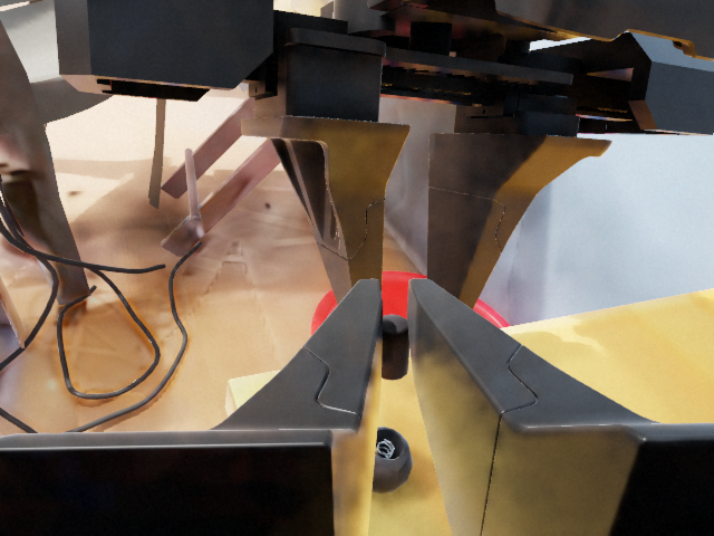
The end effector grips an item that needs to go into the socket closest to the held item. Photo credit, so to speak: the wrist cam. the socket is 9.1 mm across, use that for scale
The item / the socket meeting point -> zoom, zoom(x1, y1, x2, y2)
zoom(220, 256, 500, 536)
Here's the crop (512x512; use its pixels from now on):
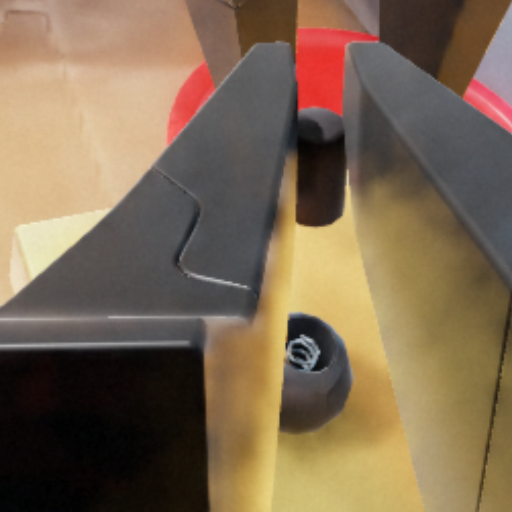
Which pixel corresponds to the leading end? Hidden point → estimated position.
(313, 208)
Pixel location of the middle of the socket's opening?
(306, 344)
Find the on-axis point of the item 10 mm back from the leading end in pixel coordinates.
(315, 142)
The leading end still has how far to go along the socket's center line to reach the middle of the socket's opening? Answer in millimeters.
35.7 mm
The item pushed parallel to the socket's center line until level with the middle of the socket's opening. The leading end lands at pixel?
(254, 376)
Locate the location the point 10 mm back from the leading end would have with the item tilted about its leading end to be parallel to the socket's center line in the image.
(334, 150)
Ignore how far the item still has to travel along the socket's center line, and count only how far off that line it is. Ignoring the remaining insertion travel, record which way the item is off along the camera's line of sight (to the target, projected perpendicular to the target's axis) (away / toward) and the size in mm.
Toward, 8.8 mm
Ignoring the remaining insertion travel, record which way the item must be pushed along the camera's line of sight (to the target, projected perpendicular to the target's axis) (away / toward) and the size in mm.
Away, 8.8 mm
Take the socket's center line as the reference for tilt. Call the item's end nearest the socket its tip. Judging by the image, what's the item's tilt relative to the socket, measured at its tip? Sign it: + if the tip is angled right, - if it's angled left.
14°
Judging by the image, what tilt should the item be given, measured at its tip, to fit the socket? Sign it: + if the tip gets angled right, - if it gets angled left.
-14°
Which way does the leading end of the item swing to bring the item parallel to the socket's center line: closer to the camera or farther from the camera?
farther
